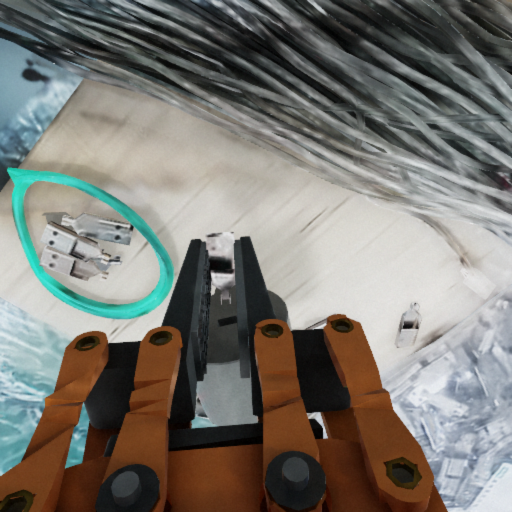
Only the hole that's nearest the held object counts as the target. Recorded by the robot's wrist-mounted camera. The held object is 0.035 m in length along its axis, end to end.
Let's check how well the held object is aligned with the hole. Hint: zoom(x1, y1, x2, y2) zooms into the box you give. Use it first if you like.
zoom(150, 220, 290, 360)
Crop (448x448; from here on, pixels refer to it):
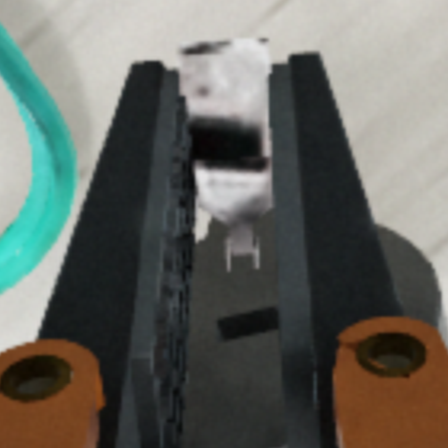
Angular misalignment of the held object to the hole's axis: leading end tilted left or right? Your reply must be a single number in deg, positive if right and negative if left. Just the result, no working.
-10.3
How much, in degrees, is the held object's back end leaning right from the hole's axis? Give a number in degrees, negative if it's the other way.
10.3
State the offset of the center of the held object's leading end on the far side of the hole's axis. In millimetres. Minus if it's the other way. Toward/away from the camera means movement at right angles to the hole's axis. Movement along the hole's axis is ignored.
2
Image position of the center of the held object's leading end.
(242, 261)
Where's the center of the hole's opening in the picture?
(258, 321)
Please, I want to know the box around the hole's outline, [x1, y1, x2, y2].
[214, 300, 302, 343]
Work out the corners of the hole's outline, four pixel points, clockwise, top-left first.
(215, 319), (300, 300), (302, 323), (214, 343)
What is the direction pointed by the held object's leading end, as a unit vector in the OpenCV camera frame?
[0.04, 0.87, 0.49]
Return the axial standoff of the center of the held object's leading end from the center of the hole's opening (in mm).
10 mm
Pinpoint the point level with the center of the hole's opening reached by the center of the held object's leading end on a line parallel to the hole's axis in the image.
(259, 312)
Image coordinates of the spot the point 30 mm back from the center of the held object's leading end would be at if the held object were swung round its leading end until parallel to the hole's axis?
(186, 86)
